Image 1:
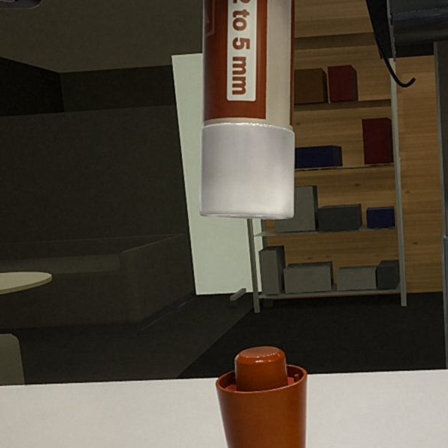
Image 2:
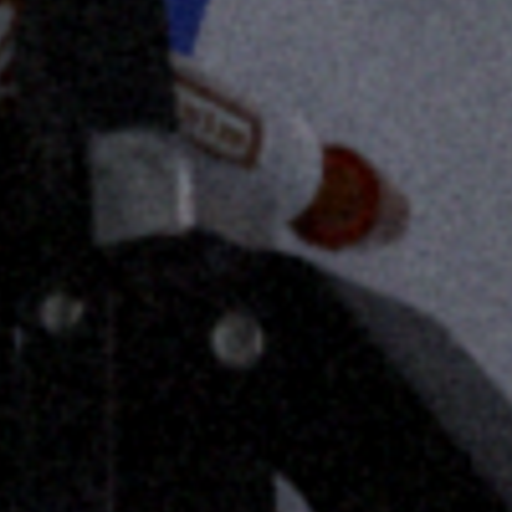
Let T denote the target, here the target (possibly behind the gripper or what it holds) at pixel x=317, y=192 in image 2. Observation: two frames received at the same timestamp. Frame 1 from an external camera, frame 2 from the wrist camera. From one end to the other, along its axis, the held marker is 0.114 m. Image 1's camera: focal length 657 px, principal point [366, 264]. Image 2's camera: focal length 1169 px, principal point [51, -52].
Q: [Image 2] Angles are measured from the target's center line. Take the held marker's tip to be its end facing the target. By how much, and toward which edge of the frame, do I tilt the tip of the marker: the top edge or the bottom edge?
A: 4° toward the top edge
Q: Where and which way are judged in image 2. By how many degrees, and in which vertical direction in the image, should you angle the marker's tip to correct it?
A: 4° up
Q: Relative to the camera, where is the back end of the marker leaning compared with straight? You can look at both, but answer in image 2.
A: Away from the camera
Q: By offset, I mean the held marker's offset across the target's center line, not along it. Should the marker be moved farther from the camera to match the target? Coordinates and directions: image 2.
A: Yes
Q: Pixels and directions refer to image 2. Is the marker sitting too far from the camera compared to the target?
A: No
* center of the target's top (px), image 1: [259, 351]
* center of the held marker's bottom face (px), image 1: [247, 217]
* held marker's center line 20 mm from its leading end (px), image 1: [248, 113]
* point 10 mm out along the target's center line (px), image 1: [255, 304]
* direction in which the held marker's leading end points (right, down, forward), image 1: [-0.02, 1.00, 0.03]
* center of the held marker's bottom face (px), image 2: [271, 169]
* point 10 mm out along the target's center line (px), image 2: [294, 184]
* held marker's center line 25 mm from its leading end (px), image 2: [181, 125]
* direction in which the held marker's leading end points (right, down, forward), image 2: [0.63, 0.38, 0.68]
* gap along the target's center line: 28.2 mm
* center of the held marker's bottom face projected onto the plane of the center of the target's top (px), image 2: [339, 194]
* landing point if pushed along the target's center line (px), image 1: [259, 357]
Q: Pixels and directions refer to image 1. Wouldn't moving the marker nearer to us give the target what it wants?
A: No
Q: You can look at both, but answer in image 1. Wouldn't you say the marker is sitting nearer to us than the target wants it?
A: Yes
